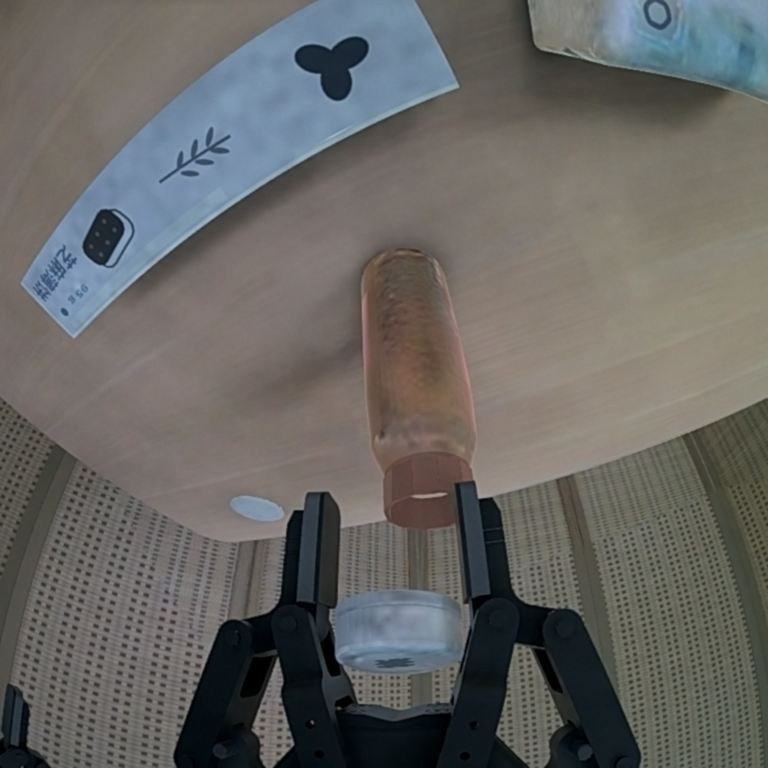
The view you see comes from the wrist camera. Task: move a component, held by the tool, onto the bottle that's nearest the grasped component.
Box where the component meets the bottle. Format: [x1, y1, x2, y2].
[240, 450, 550, 760]
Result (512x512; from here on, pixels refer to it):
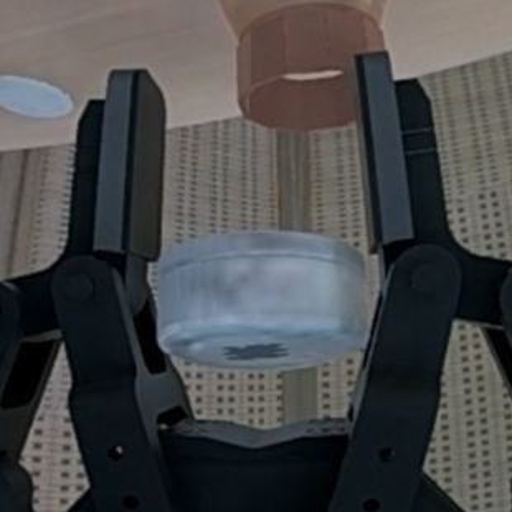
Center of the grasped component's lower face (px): (260, 270)
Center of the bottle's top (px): (315, 103)
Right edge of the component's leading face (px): (364, 263)
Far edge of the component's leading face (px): (265, 300)
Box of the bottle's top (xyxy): [237, 68, 391, 132]
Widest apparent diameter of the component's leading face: 208 px
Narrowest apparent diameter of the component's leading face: 71 px
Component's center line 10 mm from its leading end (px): (261, 316)
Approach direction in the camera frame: [0.00, -0.73, 0.69]
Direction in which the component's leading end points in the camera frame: [0.01, -0.58, 0.81]
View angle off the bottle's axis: 66 deg
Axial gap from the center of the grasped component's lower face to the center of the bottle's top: 38 mm
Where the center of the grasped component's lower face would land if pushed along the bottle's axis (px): (258, 101)
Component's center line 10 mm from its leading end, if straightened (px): (261, 318)
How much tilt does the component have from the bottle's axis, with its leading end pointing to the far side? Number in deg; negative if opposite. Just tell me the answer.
11
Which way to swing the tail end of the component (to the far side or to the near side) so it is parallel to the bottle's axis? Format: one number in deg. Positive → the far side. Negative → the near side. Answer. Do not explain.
11
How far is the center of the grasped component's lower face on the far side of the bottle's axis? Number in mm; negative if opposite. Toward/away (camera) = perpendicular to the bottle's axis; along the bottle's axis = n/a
-3
